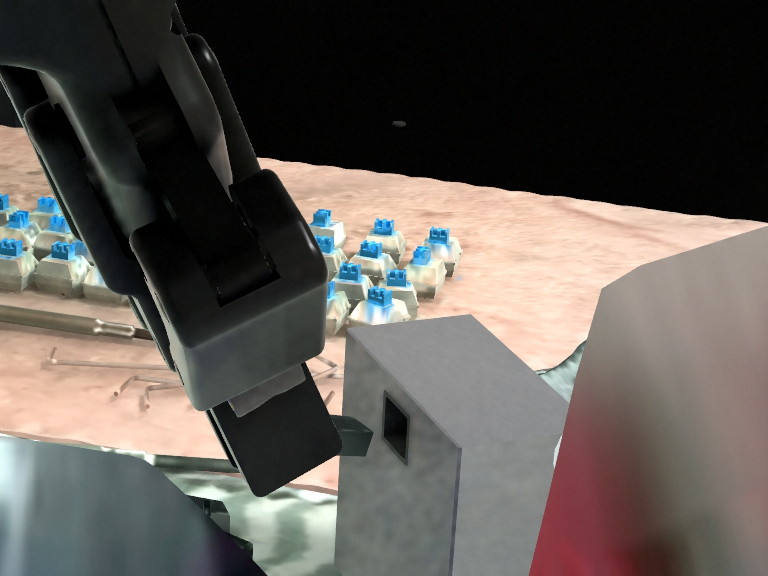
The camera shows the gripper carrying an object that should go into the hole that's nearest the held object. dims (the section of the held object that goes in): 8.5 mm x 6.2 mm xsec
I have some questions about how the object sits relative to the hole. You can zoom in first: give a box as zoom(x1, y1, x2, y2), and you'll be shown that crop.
zoom(310, 370, 430, 490)
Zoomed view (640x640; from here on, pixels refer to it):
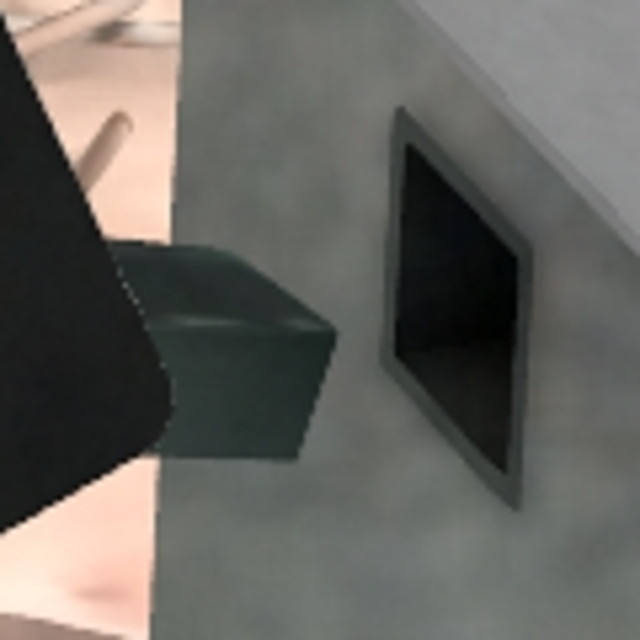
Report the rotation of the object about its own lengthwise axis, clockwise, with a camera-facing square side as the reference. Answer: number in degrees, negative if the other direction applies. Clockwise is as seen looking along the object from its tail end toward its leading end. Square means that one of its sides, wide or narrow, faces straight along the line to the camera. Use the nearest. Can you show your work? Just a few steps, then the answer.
Across its leading end, its midline runs from (279, 435) to (323, 307)
Square to the camera, that would run from (294, 444) to (308, 297)
So it's rolled about 27° clockwise
So: 27
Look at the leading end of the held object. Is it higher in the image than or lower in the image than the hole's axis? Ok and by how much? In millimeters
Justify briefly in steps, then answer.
Leading end at (301, 371), hole at (455, 308)
Gap along the axis ≈ 8.4 mm
Pushed straight in, it lands at (489, 345)
Its miss has a component of 41.7 px toward the bottom of the picture
Scale that way ≈ 24.28 px/mm
Offset = 41.7 / 24.28 = 1.7 mm
So: lower, 1.7 mm
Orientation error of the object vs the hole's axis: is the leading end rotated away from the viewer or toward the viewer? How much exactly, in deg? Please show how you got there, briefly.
If it were straight, the object would be seen about 69° from end-on
It's seen about 62° from end-on
Its tail end leans 69 - 62 = 7° toward the viewer, so its leading end points away from the viewer
So: away, 7°
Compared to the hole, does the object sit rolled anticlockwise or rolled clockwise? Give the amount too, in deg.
clockwise, 4°
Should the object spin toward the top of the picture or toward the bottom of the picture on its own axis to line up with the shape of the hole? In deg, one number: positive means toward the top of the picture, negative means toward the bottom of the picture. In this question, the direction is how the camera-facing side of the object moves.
4
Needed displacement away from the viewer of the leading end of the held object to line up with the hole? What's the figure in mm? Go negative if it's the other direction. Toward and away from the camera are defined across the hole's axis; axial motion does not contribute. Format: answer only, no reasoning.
3.2
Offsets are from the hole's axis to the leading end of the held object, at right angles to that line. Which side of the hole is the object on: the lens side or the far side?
the lens side
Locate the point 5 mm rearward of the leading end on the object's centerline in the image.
(193, 360)
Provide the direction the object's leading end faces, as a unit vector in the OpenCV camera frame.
[0.87, 0.12, 0.47]
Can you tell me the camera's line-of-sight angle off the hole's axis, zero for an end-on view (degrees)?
68°
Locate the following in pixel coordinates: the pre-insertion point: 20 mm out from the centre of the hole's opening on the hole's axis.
(4, 369)
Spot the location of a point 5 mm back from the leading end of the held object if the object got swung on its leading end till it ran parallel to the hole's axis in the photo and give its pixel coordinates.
(187, 386)
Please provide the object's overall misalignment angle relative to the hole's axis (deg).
14°
